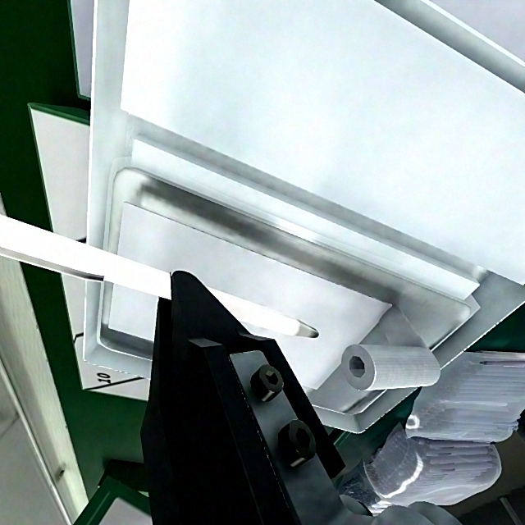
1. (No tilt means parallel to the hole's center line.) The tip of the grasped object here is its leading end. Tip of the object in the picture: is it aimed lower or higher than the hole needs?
lower
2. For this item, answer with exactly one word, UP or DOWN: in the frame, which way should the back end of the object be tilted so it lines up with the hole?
DOWN
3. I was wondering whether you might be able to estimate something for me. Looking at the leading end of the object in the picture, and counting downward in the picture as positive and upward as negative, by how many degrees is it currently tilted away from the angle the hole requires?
+10°
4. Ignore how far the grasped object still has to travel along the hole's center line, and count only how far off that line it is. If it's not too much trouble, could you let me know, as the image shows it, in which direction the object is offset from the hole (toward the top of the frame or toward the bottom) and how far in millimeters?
Toward the top of the frame, 13.3 mm
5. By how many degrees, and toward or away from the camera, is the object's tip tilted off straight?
7 degrees, away from the camera.
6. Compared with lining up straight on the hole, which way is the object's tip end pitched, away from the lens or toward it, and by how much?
Away from the lens, 7°
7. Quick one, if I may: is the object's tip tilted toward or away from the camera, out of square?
Away
